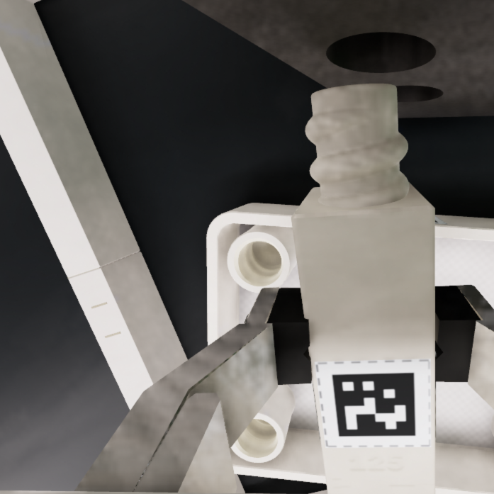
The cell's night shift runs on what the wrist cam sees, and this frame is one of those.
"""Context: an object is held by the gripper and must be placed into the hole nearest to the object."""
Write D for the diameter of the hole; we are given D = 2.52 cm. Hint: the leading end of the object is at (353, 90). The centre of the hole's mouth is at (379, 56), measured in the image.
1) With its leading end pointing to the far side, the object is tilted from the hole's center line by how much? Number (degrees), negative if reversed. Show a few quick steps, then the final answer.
If it were straight, the object would be seen about 77° from end-on
It's seen about 83° from end-on
Its back end leans 83 - 77 = 6° to the far side, so its leading end points to the near side
So: -6

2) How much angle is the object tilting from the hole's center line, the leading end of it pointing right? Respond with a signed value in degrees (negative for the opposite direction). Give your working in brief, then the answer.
Leading end at (353, 90)
50 mm back along its center line: (366, 282)
If it were straight, that would be at (345, 292)
The difference has a component of 20.6 px right
At about 3.74 px/mm, that's 20.6 / 3.74 = 5.5 mm
Its back end leans asin(5.5 / 50) = 6° that way, so its leading end points left
So: -6
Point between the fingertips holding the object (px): (368, 313)
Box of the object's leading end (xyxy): [310, 82, 396, 96]
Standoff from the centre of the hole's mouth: 8.3 mm
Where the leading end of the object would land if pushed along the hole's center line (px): (354, 52)
